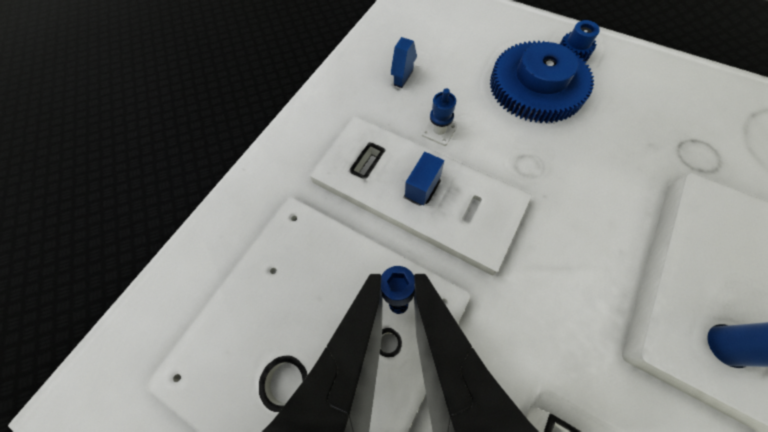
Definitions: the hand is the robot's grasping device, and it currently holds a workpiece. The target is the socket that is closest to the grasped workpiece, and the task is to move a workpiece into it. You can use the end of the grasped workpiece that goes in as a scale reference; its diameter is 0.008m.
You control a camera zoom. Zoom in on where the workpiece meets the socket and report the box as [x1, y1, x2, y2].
[330, 270, 460, 400]
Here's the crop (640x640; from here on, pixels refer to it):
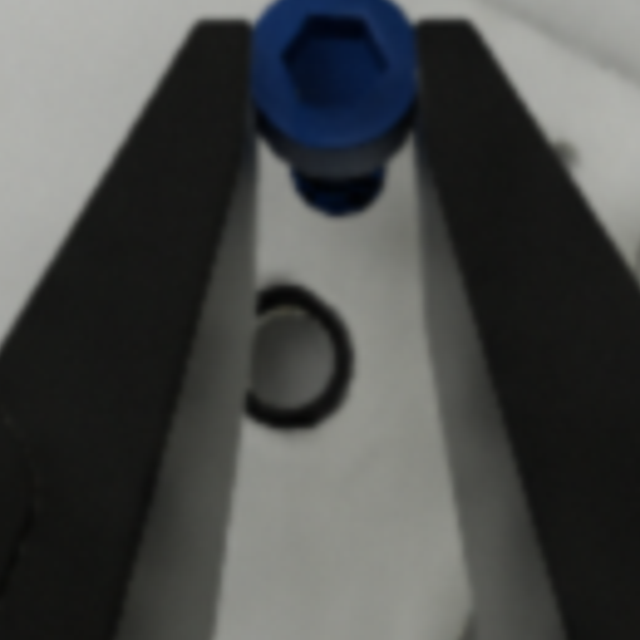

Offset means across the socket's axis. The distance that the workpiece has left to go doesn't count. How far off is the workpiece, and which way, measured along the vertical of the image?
14.2 mm toward the top

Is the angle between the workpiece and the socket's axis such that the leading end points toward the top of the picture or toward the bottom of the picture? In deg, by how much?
down, 8°

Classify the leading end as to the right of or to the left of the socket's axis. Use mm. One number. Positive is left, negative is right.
-5.1

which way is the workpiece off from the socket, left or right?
right

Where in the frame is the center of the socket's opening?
(286, 357)

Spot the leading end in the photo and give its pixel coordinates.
(338, 171)

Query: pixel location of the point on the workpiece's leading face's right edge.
(386, 170)

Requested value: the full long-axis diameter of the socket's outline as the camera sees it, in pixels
102 px

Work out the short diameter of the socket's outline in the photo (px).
94 px

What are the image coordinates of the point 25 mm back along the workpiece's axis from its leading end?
(334, 73)

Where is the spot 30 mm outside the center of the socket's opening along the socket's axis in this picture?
(275, 344)

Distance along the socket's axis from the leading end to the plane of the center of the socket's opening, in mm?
Hard to tell from nearly end-on: probably 10 to 27 mm. A side view would settle it.

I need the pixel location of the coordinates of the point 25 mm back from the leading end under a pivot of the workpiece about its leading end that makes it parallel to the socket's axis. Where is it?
(338, 121)

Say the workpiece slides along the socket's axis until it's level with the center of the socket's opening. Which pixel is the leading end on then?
(338, 200)
